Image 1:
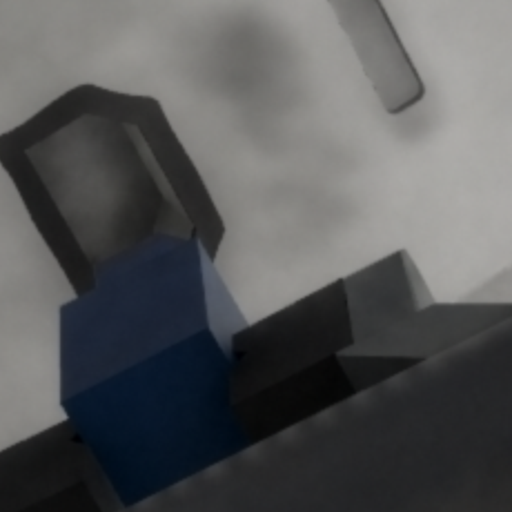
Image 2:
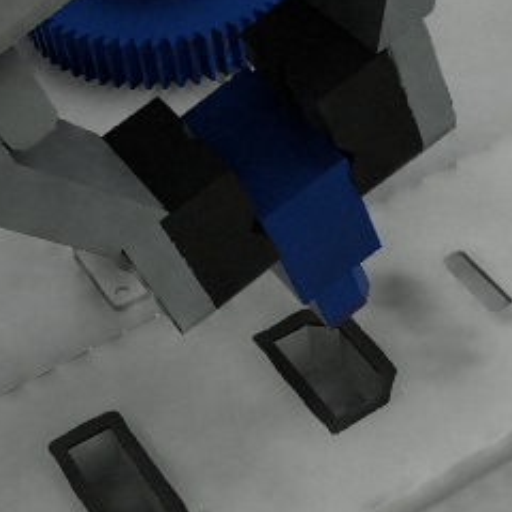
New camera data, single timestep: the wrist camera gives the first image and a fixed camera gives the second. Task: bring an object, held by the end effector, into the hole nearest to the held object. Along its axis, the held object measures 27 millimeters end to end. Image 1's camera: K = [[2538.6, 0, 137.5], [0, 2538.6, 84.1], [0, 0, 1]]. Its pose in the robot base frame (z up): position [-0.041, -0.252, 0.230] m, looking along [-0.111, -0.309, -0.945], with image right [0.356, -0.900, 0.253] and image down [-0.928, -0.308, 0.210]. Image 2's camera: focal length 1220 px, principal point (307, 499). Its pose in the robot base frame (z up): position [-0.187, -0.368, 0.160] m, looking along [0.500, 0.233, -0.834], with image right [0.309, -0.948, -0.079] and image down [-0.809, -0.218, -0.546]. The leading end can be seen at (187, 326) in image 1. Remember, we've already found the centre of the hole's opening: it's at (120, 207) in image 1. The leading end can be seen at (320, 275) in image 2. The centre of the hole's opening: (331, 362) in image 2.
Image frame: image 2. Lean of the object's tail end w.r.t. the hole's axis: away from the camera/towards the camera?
Towards
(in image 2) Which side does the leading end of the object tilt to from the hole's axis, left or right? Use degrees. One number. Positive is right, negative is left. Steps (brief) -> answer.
Leading end at (320, 275)
20 mm back along its center line: (272, 179)
If it were straight, that would be at (308, 159)
The difference has a component of 37.6 px left
At about 8.33 px/mm, that's 37.6 / 8.33 = 4.5 mm
Its tail end leans asin(4.5 / 20) = 13° that way, so its leading end points right
Answer: +13
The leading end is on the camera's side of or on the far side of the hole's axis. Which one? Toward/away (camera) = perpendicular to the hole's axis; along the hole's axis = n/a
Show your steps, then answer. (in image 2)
Image 2: leading end at (320, 275), hole at (331, 362)
Image 1: leading end at (187, 326), hole at (120, 207)
Let g be the gap along the axis, d the offset away from image 2's camera, and s the offset to the right in image 2
s ≈ -0.3 mm
In image 2 it looks 11.7 mm out along the axis: 0.64 g + 0.77 d = 11.7
In image 1 it looks 10.7 mm out along the axis: 0.35 g - 0.7 d + 0.62 s = 10.7
Solving: g = 23.1 mm, d = -4.0 mm
Answer: Camera's side
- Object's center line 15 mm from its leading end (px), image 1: (196, 407)
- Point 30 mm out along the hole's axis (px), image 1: (214, 304)
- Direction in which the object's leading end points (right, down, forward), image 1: [-0.03, -0.32, 0.95]
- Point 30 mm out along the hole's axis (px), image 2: (316, 216)
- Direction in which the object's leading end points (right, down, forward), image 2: [0.29, 0.42, 0.86]
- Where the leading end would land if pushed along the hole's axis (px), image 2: (331, 383)
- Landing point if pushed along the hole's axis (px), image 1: (117, 249)
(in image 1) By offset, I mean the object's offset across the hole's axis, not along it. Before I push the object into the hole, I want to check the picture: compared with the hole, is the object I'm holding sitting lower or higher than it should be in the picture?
lower
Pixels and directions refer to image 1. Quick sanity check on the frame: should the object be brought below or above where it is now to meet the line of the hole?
Above
